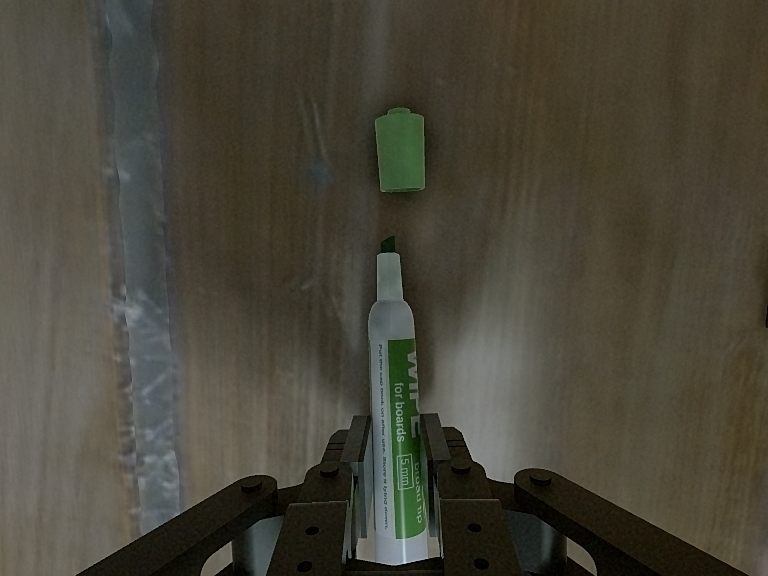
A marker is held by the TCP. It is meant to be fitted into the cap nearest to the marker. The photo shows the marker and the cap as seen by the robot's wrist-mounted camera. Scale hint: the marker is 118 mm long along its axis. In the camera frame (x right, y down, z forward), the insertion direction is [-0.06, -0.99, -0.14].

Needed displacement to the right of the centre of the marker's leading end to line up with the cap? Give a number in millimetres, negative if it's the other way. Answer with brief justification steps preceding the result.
Leading end at (389, 235), cap at (402, 189)
Gap along the axis ≈ 15.8 mm
Pushed straight in, it lands at (387, 190)
Its miss has a component of 15.3 px to the left
Scale that way ≈ 2.84 px/mm
Offset = 15.3 / 2.84 = 5.4 mm
=> 5.4

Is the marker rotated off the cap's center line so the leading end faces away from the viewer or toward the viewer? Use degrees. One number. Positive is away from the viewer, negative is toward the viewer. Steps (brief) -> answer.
If it were straight, the marker would be seen about 91° from end-on
It's seen about 80° from end-on
Its tail end leans 91 - 80 = 11° toward the viewer, so its leading end points away from the viewer
=> 11
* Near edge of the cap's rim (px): (402, 188)
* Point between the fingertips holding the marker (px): (396, 449)
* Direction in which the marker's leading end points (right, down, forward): [-0.04, -1.00, 0.06]
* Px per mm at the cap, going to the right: 2.8
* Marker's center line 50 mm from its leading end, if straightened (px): (397, 371)
